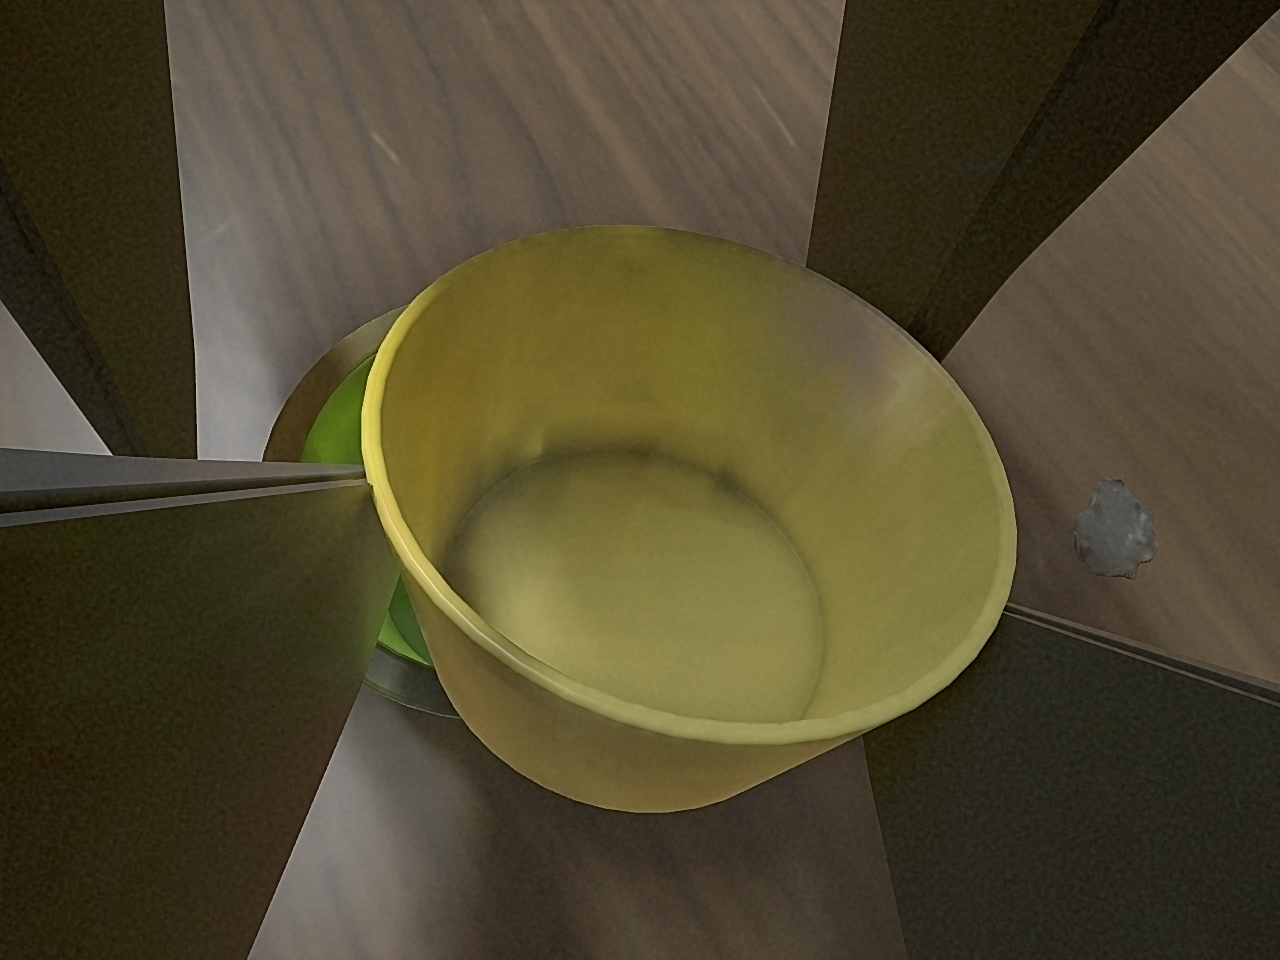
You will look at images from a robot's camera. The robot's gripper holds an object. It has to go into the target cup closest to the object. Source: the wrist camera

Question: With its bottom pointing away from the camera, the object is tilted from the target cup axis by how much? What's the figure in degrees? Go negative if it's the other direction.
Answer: -14
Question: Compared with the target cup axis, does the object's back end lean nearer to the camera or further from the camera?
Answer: Further
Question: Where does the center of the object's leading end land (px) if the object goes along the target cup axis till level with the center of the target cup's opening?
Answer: (622, 629)
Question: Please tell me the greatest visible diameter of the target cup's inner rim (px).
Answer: 398
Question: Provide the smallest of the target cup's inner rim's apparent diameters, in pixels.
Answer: 358
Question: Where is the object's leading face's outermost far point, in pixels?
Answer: (656, 453)
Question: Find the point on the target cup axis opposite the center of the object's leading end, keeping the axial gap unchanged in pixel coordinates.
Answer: (506, 441)
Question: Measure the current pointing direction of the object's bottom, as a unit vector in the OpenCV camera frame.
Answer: [-0.20, 0.62, 0.76]
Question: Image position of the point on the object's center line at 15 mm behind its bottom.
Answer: (668, 519)
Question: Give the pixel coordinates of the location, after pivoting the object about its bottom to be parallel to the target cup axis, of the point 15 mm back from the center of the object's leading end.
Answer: (661, 555)
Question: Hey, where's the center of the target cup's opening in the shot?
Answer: (505, 479)
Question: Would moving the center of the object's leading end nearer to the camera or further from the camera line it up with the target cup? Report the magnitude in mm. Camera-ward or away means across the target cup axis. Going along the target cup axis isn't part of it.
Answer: 15 mm further
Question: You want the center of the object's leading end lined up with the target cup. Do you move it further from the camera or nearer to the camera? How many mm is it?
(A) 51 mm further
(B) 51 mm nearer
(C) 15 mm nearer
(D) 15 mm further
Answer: D
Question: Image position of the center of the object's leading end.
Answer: (635, 604)
